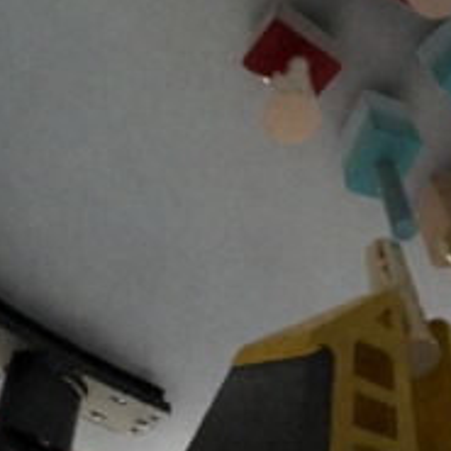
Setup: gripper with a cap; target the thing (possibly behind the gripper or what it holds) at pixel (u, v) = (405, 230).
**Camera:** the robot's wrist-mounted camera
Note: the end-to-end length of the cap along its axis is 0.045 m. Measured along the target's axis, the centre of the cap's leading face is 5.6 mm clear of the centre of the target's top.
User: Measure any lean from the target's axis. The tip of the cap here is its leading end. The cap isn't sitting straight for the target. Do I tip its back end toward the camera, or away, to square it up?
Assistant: Away

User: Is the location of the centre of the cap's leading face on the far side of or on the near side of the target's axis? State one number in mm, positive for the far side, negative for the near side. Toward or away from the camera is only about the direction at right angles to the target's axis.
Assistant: 2.0

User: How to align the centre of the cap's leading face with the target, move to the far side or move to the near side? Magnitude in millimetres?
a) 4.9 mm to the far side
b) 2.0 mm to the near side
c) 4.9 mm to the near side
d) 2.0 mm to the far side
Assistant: b

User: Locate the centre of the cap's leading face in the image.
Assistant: (383, 254)

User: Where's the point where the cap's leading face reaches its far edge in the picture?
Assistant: (387, 268)

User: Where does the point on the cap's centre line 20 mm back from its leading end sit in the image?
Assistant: (393, 294)

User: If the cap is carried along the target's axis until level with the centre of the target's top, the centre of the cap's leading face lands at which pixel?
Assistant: (380, 242)

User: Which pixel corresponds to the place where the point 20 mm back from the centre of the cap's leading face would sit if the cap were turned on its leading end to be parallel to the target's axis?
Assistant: (395, 301)

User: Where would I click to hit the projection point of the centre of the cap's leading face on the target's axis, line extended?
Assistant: (408, 242)
